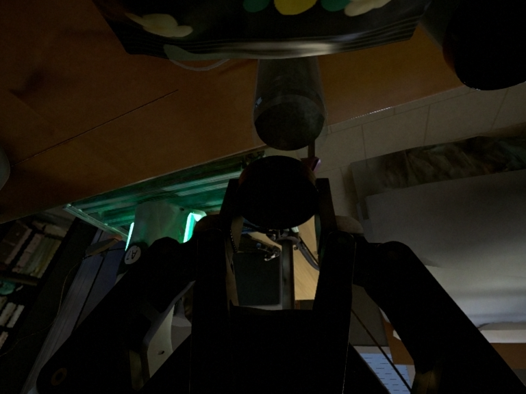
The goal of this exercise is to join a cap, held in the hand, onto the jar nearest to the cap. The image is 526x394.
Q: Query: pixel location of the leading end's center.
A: (277, 187)
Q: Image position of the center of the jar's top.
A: (289, 125)
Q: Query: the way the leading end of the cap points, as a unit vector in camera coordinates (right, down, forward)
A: [0.05, -0.70, 0.71]
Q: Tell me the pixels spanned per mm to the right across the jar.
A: 1.9
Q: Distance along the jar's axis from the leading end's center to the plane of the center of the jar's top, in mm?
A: 23.9 mm
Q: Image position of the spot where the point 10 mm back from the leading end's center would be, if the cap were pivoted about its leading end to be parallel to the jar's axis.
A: (277, 202)
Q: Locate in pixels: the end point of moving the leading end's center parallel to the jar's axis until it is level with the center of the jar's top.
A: (277, 157)
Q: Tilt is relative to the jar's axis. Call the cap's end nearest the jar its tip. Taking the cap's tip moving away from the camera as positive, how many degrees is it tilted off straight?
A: 10°
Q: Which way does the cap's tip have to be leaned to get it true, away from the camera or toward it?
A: Toward
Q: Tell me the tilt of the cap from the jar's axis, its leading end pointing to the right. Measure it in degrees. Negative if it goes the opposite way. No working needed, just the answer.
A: 0
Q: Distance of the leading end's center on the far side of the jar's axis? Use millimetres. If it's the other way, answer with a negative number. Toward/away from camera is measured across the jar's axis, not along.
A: +23.9
